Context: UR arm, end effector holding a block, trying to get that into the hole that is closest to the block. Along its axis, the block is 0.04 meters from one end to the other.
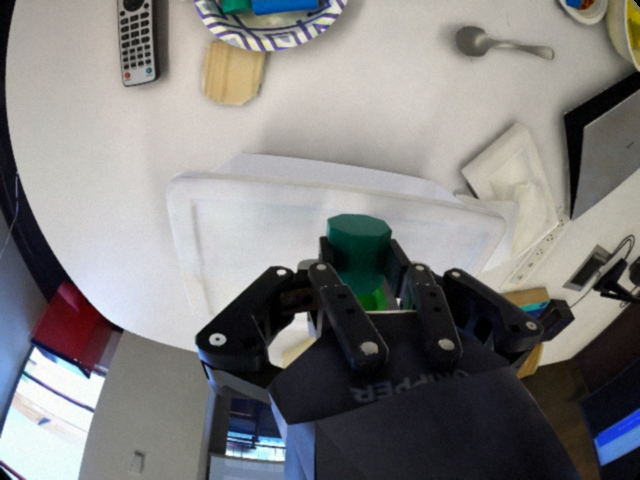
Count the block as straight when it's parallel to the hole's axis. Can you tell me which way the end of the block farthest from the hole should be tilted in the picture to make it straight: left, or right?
Left

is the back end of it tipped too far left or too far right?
right

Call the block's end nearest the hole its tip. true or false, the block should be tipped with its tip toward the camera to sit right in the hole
false

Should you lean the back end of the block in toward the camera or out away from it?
toward

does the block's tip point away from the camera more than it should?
no

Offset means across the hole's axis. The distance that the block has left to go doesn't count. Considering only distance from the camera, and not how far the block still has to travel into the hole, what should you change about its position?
Move it closer to the camera

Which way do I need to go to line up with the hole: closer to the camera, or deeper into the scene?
Closer to the camera.
